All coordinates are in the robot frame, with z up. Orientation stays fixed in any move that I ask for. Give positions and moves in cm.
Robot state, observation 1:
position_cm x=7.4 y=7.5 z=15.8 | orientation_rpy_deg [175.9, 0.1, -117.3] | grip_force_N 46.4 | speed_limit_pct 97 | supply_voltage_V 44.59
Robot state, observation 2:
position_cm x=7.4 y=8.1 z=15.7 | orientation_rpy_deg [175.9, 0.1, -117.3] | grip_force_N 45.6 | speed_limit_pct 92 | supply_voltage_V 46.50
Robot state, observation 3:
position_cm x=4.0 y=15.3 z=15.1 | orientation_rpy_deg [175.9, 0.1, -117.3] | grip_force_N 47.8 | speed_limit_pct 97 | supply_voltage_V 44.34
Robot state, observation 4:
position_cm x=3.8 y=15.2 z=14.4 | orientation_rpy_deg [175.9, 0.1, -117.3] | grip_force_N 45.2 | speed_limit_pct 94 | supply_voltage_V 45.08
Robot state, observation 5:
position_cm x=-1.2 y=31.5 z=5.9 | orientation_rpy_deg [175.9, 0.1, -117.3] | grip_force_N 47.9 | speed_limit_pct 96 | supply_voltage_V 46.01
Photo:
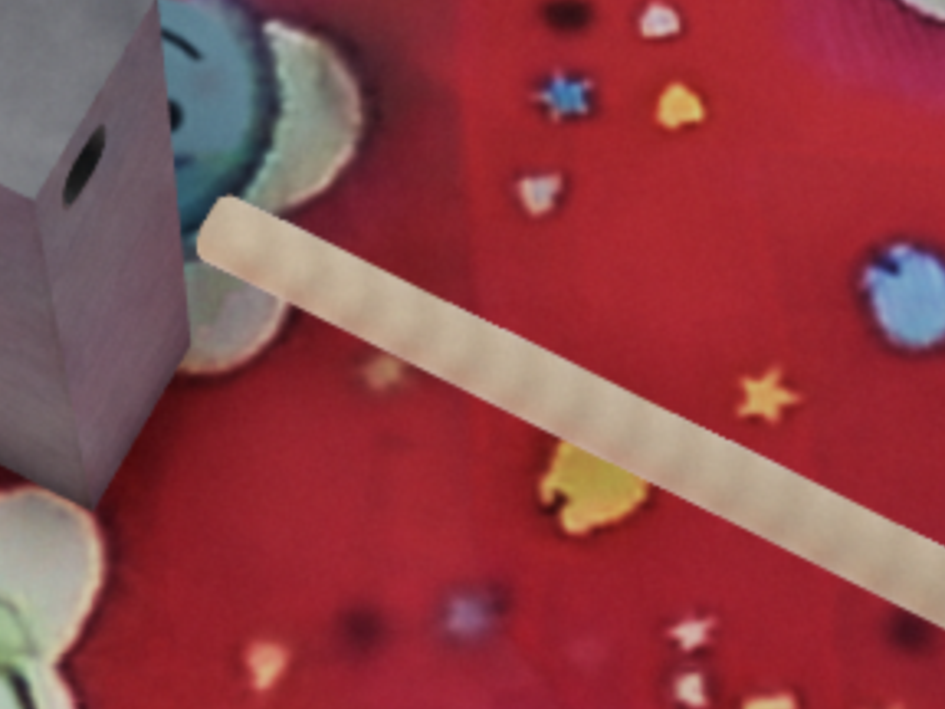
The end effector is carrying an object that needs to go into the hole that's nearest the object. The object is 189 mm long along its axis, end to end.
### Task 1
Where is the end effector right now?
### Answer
x=-1.2 y=31.5 z=5.9
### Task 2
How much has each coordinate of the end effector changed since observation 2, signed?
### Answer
x=-8.6 y=23.4 z=-9.8
